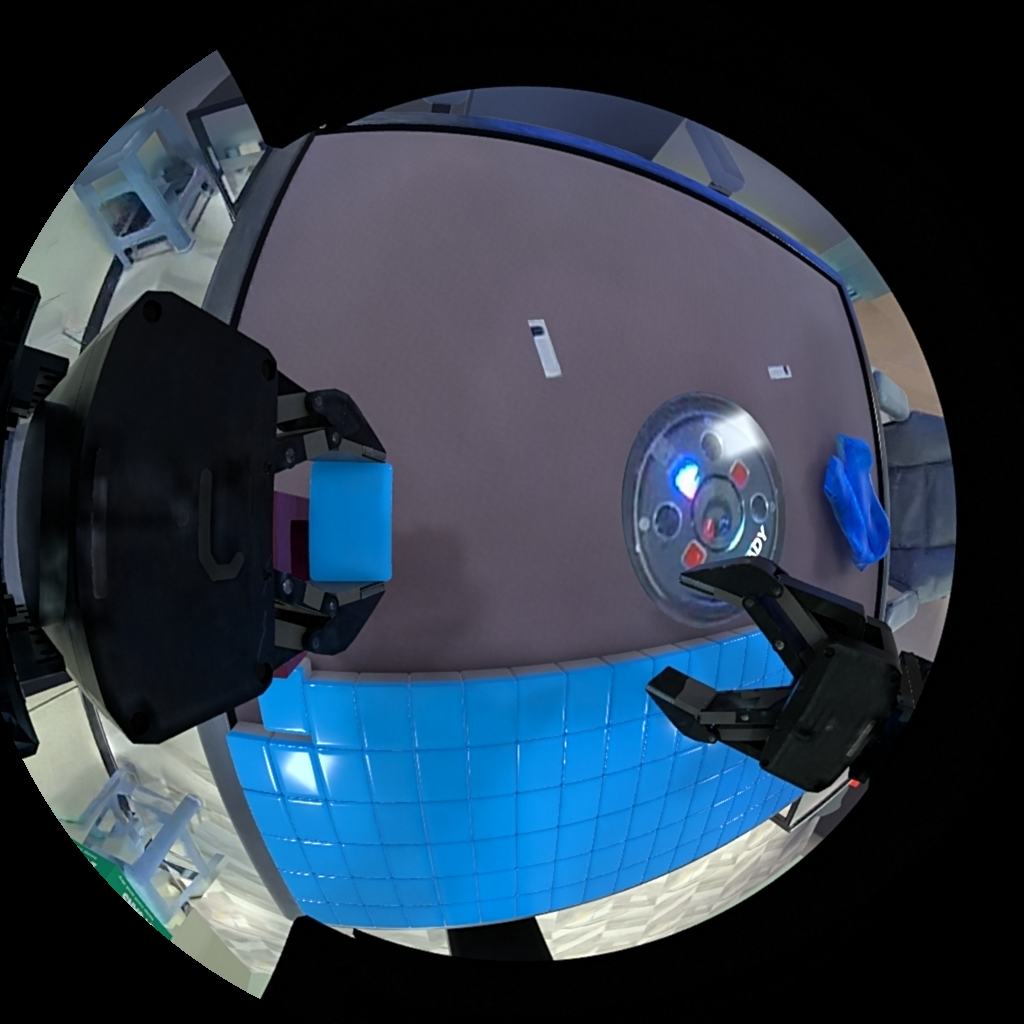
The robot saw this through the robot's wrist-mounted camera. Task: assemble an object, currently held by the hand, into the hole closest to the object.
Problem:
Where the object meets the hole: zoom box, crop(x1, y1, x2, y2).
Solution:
crop(110, 320, 540, 750)
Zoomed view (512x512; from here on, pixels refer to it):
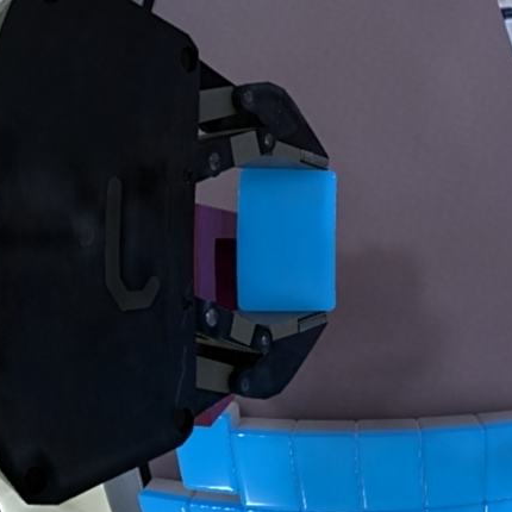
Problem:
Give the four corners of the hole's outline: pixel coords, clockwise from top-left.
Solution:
[214, 237], [237, 238], [242, 362], [222, 382]
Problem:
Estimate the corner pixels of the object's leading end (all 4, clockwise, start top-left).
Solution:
[239, 168], [249, 178], [248, 300], [237, 310]
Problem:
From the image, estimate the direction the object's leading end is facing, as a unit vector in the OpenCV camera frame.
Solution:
[-0.94, -0.02, -0.35]
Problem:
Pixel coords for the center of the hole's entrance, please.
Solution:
[228, 306]
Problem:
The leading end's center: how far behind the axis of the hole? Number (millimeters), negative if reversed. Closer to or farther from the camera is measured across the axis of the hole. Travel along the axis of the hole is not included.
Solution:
-2.6
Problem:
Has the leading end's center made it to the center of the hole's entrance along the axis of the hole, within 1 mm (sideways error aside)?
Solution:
No
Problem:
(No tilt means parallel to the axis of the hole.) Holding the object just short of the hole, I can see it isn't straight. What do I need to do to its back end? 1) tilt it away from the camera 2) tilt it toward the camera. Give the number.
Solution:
2
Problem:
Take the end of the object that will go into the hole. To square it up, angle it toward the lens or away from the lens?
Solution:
Away from the lens
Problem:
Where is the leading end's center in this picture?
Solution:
[242, 239]
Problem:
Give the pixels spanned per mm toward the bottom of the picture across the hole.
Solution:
2.6
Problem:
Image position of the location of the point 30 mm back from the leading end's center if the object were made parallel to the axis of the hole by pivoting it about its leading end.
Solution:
[317, 239]
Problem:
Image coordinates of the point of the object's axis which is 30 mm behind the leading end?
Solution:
[317, 240]
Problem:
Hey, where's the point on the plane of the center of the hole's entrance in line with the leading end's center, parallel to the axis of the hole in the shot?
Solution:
[225, 239]
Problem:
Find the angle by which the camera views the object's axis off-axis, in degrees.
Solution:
80°
